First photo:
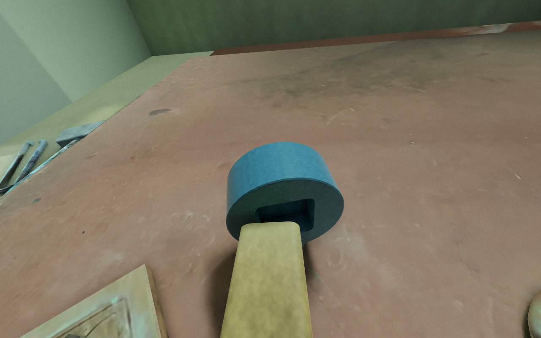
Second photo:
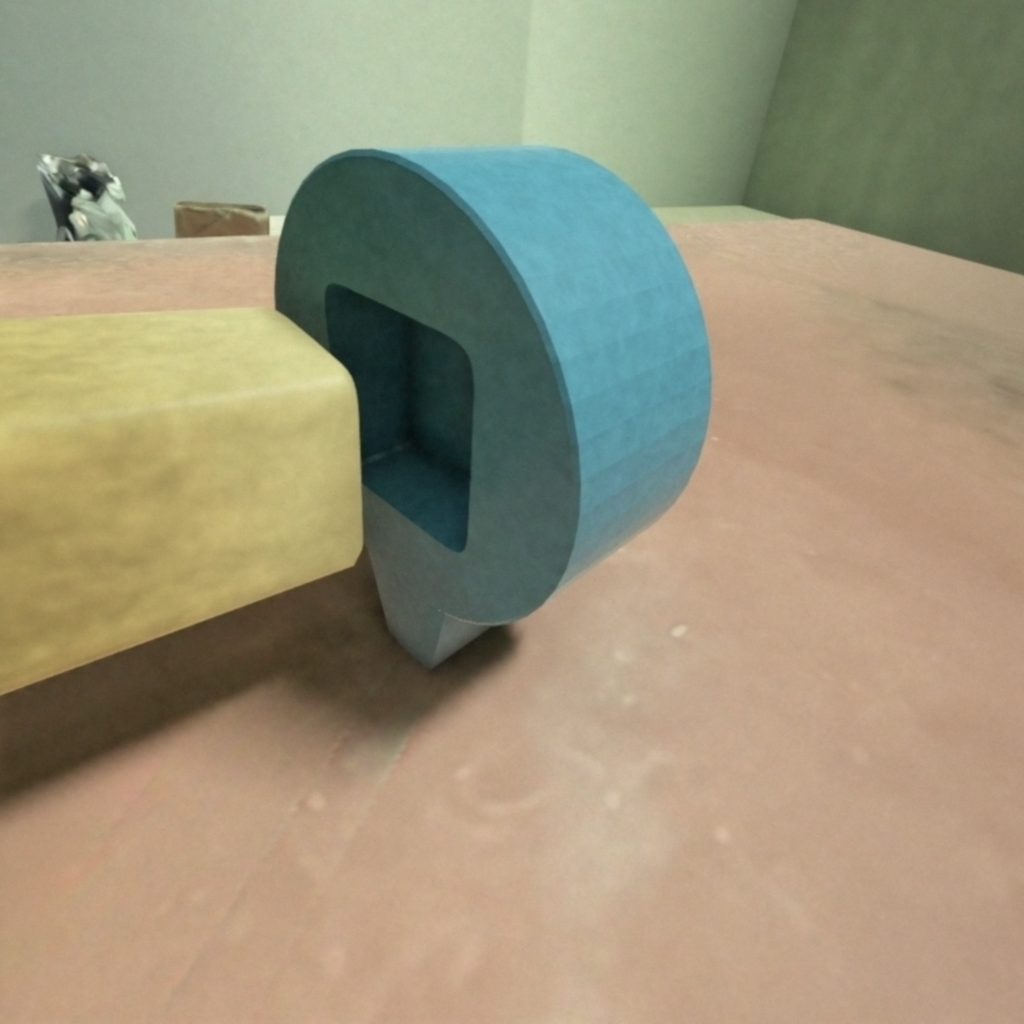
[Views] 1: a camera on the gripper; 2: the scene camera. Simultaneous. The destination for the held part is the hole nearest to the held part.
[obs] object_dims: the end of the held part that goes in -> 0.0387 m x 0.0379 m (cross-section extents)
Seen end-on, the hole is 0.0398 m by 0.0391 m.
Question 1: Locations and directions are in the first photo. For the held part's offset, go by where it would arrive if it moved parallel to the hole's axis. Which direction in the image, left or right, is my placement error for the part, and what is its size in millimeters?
Left, 11.3 mm
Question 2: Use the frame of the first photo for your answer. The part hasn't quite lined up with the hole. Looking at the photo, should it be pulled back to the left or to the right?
It should be pulled back to the right.
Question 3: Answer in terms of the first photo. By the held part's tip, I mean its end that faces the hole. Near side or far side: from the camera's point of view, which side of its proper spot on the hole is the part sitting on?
Far side
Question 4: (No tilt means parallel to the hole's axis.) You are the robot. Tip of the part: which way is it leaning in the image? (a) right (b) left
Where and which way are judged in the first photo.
a
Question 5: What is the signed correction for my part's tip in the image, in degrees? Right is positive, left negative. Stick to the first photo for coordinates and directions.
-9°
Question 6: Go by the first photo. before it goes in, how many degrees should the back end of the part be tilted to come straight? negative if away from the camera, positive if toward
-4°
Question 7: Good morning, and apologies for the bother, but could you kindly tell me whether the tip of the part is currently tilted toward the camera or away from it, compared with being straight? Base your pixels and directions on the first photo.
Away
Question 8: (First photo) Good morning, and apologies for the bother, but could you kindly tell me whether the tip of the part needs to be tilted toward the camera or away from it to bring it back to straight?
Toward
